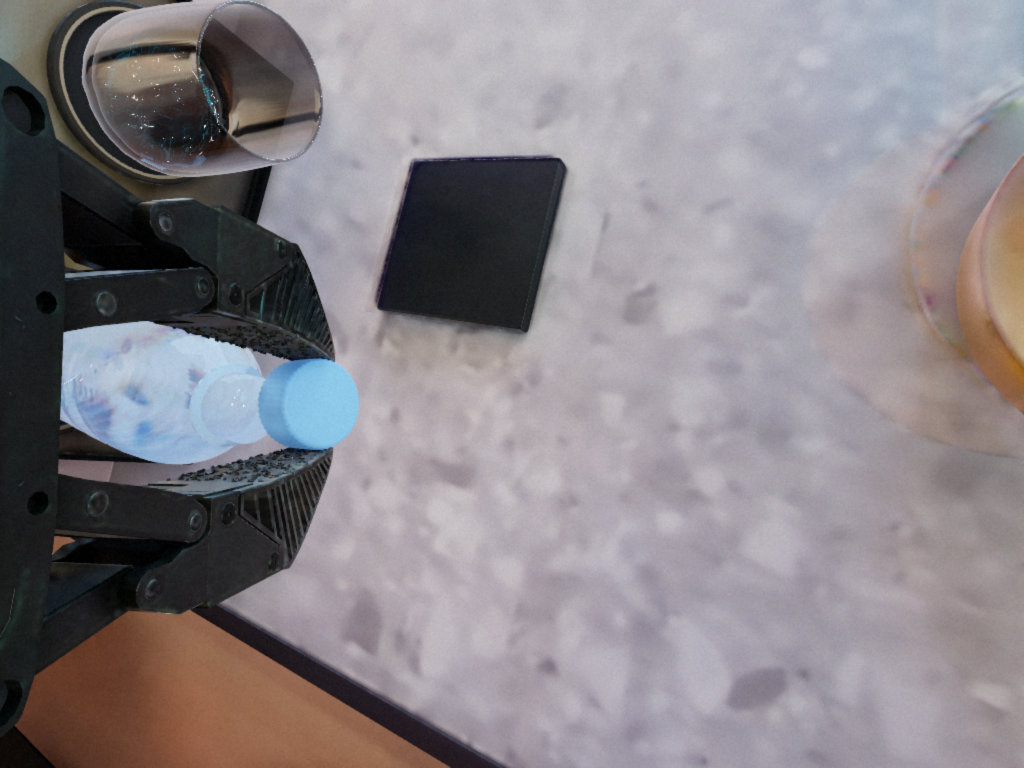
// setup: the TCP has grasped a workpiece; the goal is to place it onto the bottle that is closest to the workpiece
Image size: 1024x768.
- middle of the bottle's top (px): [250, 410]
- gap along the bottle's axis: 25.5 mm
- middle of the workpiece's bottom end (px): [299, 404]
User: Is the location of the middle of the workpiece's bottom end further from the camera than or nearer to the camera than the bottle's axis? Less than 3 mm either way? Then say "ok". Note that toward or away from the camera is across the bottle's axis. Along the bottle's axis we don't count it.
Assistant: ok
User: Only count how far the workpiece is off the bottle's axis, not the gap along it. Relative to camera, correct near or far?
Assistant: Far
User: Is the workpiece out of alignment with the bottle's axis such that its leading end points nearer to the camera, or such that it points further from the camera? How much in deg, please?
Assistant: further, 9°
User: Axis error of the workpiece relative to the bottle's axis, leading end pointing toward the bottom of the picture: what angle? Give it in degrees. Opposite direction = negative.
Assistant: 9
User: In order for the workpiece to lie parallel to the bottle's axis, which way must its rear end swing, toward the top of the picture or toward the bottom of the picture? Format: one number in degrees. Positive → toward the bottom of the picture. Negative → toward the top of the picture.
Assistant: 9
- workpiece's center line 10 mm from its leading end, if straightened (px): [319, 409]
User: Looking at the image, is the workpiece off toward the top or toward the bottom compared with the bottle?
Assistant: It's off toward the top of the image.
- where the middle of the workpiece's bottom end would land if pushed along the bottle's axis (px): [251, 391]
